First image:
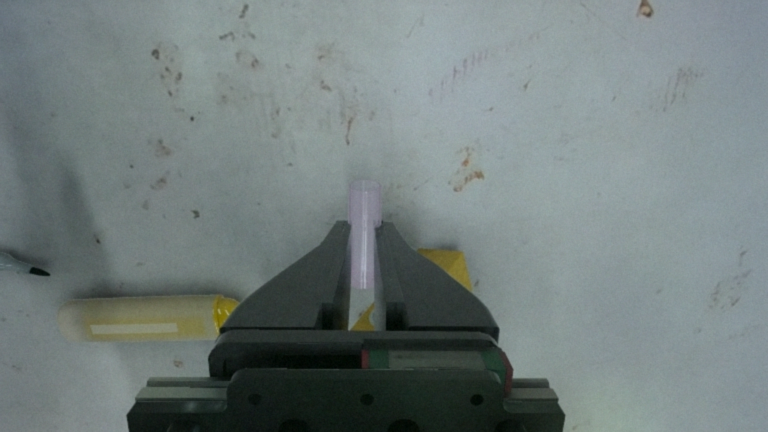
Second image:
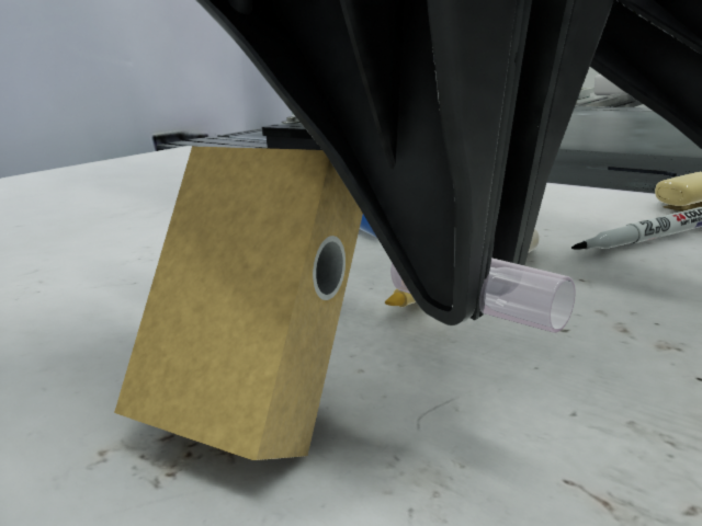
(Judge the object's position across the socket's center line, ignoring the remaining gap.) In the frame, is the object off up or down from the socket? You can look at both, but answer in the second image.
up
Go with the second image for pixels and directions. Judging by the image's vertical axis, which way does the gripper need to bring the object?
Down
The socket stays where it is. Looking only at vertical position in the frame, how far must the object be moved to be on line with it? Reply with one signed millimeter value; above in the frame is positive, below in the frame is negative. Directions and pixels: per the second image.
-3.3 mm
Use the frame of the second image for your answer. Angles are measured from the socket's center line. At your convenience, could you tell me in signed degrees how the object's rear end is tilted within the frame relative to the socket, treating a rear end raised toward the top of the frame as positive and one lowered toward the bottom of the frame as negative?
-6°
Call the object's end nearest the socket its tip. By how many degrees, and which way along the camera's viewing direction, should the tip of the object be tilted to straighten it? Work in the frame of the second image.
16° toward the camera
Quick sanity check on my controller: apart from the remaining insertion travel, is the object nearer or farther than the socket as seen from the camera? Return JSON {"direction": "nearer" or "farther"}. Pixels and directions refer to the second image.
{"direction": "farther"}
